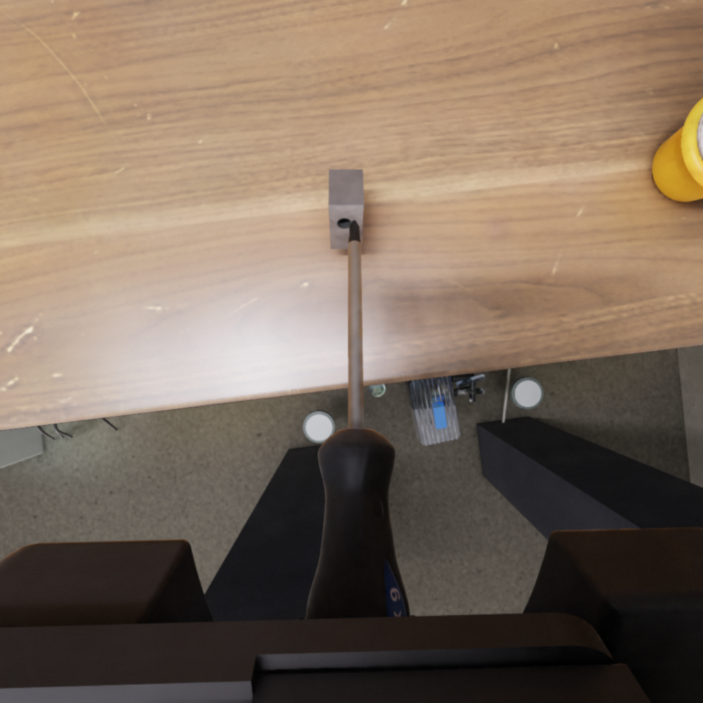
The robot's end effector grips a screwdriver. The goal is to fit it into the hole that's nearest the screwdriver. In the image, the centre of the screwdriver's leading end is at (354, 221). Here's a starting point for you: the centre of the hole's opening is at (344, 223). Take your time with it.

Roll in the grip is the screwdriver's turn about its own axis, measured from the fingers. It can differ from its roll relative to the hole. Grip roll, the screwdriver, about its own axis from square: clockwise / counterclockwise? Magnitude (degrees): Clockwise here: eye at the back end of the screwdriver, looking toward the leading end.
Hard to tell from this view: somewhere between 15 deg clockwise and 13 deg counterclockwise. I'd look again from closer, or from another side.

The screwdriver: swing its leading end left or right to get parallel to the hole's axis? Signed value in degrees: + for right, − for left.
-1

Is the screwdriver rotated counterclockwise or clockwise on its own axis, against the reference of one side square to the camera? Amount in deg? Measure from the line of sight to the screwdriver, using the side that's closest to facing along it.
Hard to tell from this view: somewhere between 25 deg clockwise and 3 deg counterclockwise. I'd look again from closer, or from another side.

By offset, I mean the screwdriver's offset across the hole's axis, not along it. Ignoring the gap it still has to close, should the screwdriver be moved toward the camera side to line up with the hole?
No

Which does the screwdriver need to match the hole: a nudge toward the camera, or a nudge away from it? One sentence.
It needs a nudge away from the camera.

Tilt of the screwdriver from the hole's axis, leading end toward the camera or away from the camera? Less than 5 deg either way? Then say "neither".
neither

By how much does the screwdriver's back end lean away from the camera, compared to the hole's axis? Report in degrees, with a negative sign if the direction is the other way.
1

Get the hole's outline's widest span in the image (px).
13 px

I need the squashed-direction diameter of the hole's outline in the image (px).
9 px

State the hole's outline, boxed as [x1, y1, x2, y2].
[337, 218, 351, 228]

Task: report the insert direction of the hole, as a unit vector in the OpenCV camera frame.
[-0.01, -0.90, 0.44]

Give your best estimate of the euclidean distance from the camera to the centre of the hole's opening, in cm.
22.3 cm

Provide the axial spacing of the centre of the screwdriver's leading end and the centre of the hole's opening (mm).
5.2 mm

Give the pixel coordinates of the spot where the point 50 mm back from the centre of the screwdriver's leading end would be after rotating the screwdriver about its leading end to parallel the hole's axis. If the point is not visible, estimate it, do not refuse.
(355, 311)
